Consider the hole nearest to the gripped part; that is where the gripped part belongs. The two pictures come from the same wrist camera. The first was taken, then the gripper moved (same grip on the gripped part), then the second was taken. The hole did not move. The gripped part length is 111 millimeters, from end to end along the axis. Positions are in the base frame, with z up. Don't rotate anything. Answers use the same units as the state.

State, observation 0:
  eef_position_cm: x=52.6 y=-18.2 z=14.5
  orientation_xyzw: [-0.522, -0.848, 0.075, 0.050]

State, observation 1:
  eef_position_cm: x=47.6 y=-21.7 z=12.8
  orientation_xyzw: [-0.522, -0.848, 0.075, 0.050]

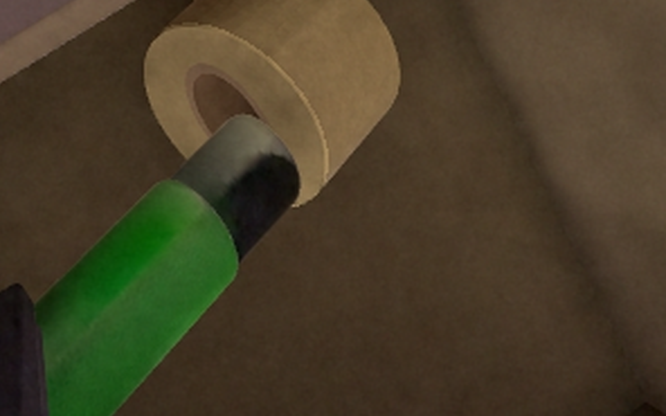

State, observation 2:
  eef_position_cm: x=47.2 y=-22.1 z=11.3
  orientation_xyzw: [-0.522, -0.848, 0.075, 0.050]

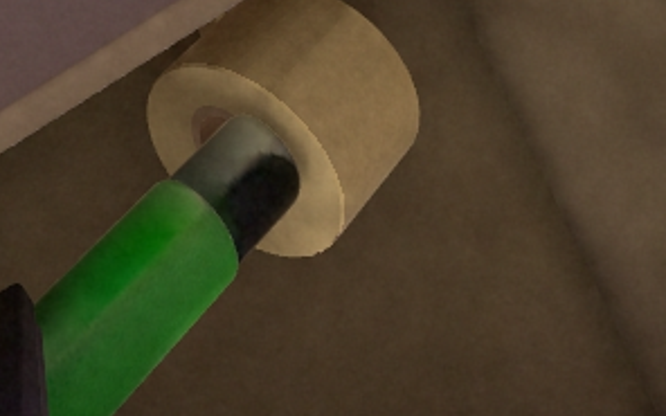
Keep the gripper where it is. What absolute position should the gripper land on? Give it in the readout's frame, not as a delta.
x=47.2 y=-22.1 z=11.3

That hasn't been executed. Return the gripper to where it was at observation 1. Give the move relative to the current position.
x=0.4 y=0.4 z=1.5
